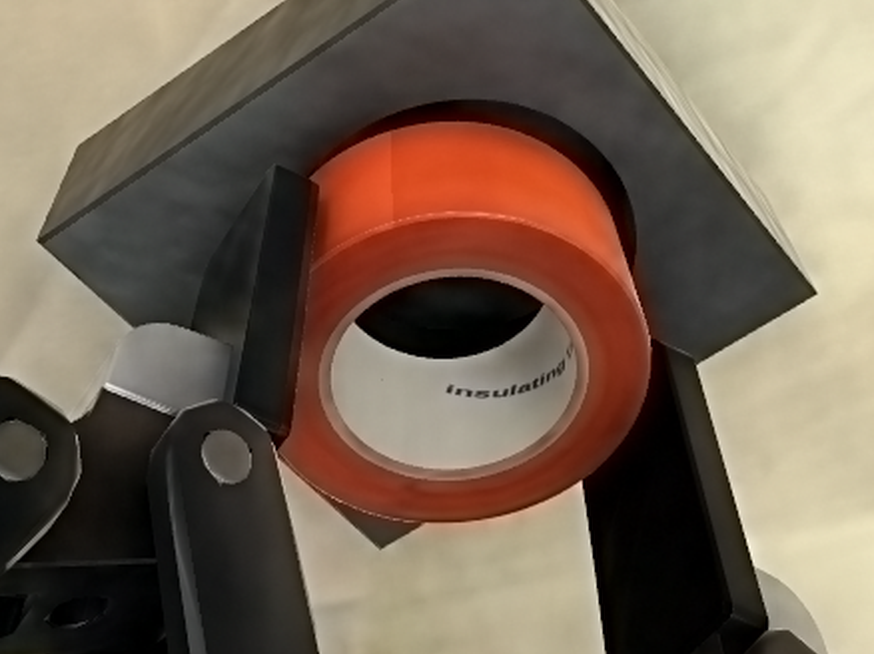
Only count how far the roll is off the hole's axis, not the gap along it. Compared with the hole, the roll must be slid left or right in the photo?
Right
